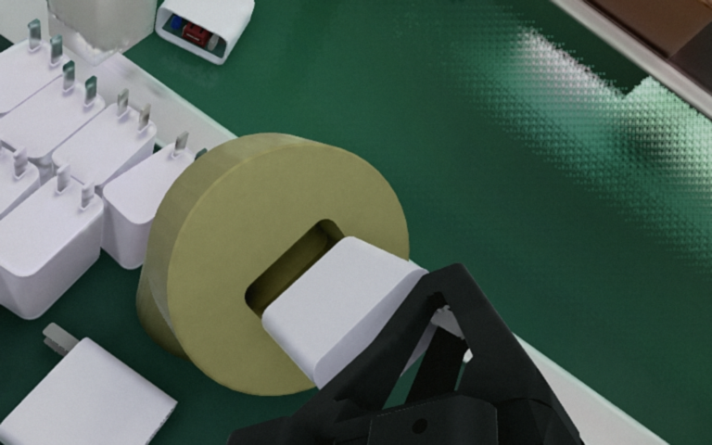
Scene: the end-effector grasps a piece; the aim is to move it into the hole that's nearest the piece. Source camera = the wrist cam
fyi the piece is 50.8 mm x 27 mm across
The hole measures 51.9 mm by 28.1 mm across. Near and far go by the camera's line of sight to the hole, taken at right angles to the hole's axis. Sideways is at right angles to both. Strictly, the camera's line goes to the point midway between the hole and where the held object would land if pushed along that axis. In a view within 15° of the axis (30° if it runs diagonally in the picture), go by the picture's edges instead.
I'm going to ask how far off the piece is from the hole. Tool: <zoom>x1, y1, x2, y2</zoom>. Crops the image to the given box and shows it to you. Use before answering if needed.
<zoom>150, 135, 460, 445</zoom>
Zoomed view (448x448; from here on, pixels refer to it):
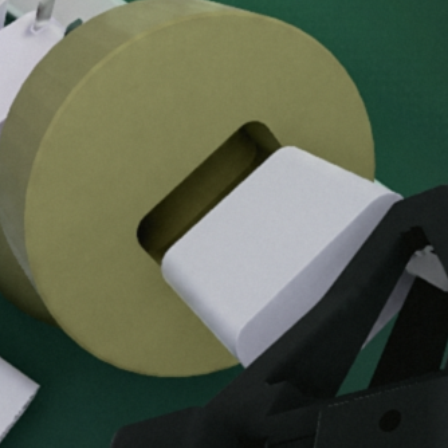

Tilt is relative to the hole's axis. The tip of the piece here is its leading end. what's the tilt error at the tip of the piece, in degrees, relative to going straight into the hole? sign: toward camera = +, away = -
-5.1°

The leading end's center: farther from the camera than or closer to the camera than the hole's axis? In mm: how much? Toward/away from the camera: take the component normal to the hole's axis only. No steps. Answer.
Closer, 3.0 mm

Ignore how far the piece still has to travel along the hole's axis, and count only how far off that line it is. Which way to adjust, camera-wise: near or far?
Far.

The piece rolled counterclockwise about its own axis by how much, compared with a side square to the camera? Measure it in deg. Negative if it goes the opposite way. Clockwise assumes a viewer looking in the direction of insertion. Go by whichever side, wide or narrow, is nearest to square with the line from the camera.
-12.6

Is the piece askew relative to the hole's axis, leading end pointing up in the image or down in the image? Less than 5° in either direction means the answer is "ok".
ok

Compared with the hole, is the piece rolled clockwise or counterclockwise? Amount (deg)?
Clockwise, 0.9°

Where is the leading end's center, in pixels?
x=251, y=233

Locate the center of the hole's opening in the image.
x=219, y=201

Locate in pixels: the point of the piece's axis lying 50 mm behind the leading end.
x=341, y=298

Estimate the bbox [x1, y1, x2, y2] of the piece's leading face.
[151, 136, 342, 330]

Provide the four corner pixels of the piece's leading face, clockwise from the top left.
x=151, y=264, x=291, y=136, x=342, y=204, x=210, y=330

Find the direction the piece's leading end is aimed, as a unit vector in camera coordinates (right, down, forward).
[-0.45, -0.18, 0.88]

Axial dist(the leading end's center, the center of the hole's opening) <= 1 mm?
No

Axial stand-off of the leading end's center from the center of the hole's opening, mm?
27.7 mm

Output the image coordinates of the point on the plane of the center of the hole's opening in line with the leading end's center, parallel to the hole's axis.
x=209, y=201

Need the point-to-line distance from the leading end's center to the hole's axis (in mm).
3.5 mm
